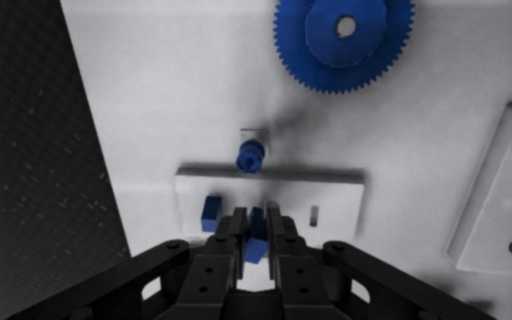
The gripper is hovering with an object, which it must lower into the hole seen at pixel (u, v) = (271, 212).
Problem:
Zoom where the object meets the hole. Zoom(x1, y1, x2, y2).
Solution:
zoom(190, 160, 290, 260)
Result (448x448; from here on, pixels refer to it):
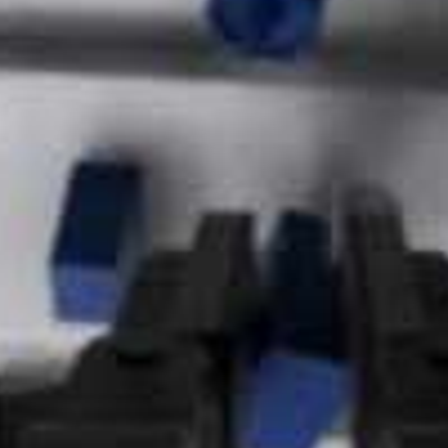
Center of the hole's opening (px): (367, 236)
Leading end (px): (289, 254)
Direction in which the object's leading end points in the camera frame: [0.01, -0.58, 0.81]
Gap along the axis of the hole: 6.4 mm
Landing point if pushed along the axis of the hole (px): (294, 226)
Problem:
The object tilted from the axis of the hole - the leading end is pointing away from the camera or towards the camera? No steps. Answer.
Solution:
Towards
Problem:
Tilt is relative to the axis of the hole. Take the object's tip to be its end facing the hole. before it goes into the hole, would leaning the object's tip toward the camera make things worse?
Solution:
yes
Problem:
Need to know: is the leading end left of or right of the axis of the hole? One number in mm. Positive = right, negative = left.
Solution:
-10.5
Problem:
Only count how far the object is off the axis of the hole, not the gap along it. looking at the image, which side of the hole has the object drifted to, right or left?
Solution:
left
